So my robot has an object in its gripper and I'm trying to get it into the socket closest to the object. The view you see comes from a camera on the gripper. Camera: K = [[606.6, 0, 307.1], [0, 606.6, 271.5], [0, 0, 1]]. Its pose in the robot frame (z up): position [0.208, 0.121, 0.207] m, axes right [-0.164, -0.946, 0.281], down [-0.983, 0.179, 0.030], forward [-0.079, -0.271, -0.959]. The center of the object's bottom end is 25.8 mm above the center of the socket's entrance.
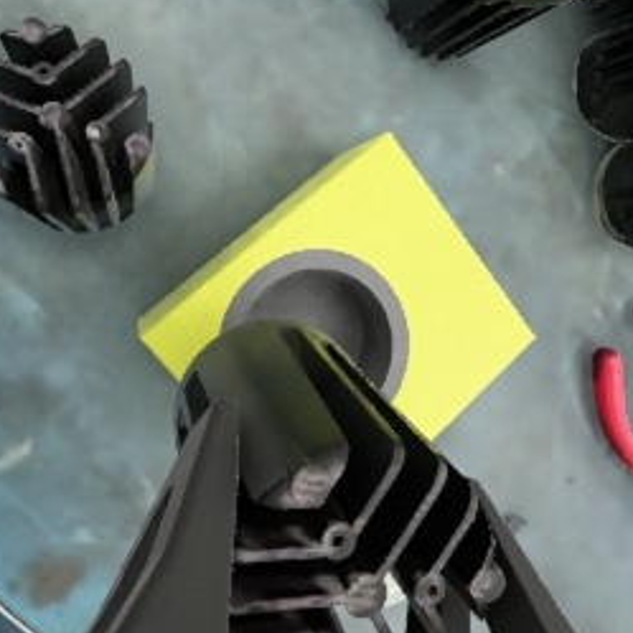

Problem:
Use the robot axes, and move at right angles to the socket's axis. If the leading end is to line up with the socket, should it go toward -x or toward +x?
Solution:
+x
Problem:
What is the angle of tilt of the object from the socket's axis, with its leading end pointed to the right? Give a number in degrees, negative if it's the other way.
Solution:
+2
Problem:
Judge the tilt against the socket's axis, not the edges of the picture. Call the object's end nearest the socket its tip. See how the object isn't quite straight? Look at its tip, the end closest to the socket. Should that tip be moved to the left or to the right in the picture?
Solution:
Left
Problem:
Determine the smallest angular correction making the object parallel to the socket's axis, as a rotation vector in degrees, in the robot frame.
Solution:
[3, 5, 0]
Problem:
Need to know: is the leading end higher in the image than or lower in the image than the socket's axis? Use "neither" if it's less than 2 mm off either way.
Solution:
Lower
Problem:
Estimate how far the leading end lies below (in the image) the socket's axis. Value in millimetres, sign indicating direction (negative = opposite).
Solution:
+11.4
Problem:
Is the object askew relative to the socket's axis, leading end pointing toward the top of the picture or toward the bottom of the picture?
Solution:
Up
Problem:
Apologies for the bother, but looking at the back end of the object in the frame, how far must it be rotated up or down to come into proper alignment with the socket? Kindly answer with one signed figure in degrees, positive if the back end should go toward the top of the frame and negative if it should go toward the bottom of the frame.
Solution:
+6°
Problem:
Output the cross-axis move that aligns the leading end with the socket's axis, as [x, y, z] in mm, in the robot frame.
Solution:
[7.6, -22.8, 0.0]
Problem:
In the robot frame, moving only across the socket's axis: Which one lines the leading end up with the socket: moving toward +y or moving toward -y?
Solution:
-y
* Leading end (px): (269, 411)
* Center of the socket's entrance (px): (317, 349)
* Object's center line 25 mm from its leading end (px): (290, 451)
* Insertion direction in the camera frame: [-0.28, -0.03, 0.96]
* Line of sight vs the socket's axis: 19 deg
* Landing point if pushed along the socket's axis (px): (250, 390)
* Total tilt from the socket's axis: 6 deg
